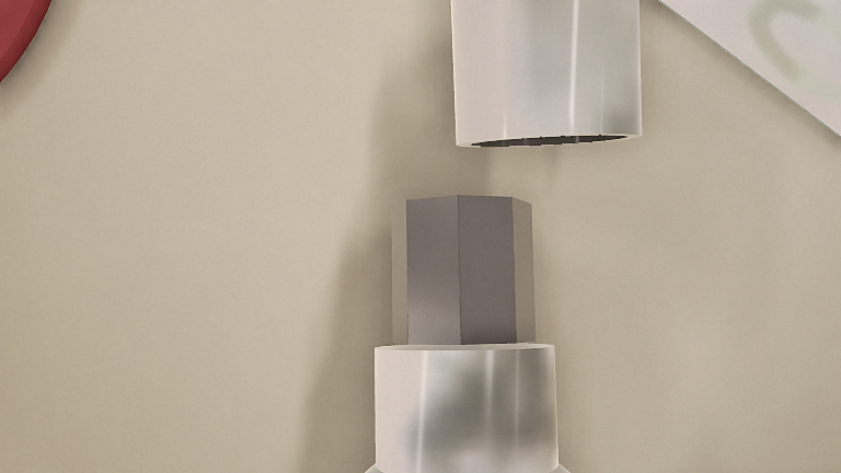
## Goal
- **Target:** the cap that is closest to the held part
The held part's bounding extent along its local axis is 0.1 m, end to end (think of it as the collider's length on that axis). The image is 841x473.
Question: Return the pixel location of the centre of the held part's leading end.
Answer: [460, 206]
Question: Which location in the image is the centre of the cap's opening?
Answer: [547, 141]
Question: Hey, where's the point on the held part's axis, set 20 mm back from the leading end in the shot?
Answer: [463, 347]
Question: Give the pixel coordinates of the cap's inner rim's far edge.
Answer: [543, 145]
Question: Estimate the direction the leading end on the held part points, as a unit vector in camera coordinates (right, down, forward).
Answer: [-0.02, -0.99, 0.11]
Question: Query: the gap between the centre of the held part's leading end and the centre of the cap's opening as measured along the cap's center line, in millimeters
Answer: 8.5
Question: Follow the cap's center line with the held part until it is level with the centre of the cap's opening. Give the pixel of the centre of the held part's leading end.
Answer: [458, 146]
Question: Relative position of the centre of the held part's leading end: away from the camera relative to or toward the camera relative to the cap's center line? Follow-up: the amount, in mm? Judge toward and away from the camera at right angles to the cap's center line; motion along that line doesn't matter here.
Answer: 1.8 mm away
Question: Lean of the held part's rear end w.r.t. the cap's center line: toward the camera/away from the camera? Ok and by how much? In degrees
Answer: 10 degrees toward
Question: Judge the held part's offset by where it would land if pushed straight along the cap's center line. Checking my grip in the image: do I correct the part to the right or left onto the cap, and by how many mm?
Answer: Right, 12.3 mm
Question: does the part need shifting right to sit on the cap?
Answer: yes
